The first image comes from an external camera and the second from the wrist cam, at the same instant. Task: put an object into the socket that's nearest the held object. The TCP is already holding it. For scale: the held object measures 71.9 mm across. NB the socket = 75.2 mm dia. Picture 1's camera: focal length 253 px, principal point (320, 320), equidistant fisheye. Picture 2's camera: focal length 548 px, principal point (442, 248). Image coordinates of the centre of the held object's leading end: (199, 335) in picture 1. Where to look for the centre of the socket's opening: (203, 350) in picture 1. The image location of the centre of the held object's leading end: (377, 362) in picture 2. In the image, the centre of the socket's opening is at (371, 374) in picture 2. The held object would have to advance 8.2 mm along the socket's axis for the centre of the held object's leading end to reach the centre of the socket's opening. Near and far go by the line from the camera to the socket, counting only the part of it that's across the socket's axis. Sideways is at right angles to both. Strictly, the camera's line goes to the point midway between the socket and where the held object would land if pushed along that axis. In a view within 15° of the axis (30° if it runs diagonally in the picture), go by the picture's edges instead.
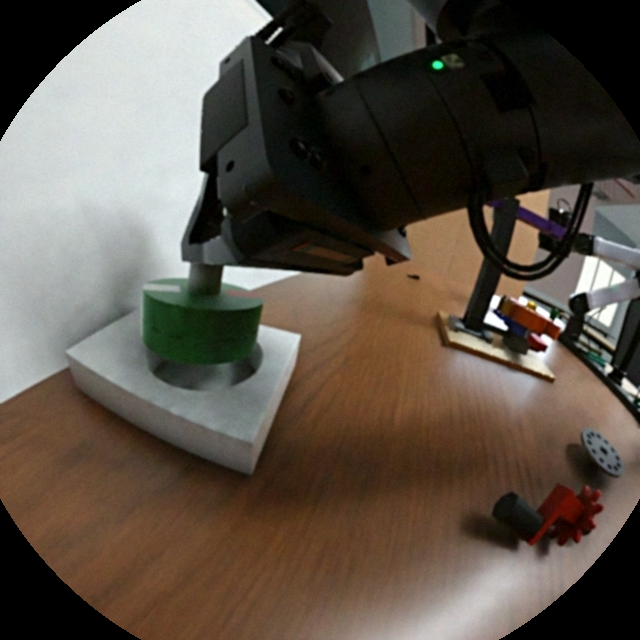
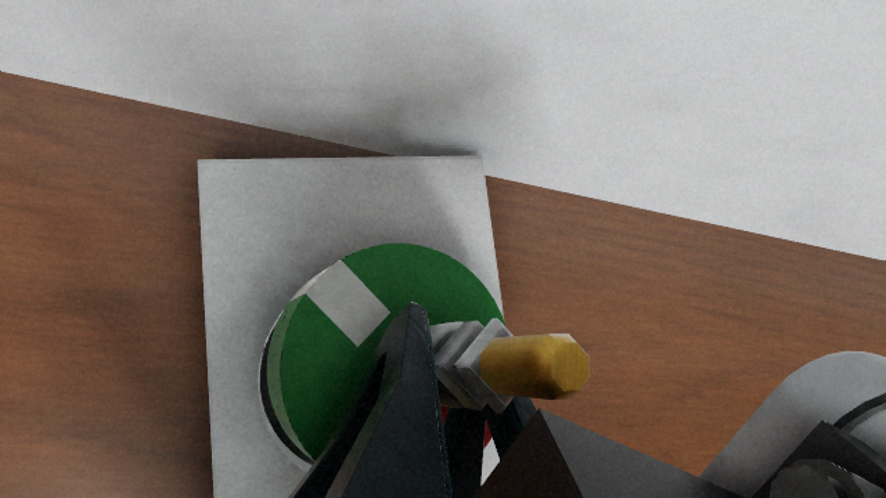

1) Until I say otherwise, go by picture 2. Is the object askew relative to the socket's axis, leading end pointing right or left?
left
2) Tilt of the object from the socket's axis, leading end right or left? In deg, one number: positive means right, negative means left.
-8
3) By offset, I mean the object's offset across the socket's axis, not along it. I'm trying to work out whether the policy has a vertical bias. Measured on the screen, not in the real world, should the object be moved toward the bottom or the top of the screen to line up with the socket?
Bottom
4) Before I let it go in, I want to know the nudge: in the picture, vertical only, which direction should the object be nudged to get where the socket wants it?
Down
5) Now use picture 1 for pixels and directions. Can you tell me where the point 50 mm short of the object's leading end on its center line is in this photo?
(209, 252)
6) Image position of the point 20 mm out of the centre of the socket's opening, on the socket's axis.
(203, 320)
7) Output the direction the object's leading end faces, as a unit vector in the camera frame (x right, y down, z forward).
[-0.23, 0.94, 0.26]
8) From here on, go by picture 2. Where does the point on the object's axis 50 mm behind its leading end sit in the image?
(437, 364)
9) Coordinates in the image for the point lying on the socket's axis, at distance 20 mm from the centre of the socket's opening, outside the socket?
(381, 376)
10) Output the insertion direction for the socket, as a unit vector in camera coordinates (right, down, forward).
[-0.29, 0.18, 0.94]
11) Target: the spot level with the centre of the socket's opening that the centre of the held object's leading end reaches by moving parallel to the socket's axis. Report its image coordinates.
(373, 362)
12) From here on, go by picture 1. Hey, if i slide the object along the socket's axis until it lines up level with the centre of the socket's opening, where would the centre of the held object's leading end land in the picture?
(199, 347)
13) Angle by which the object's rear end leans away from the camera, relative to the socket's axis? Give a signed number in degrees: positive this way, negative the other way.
6
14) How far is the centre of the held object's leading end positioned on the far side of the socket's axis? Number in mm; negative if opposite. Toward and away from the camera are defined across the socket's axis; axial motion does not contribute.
3.1
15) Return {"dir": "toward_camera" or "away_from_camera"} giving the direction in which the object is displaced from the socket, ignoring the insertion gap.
{"dir": "away_from_camera"}
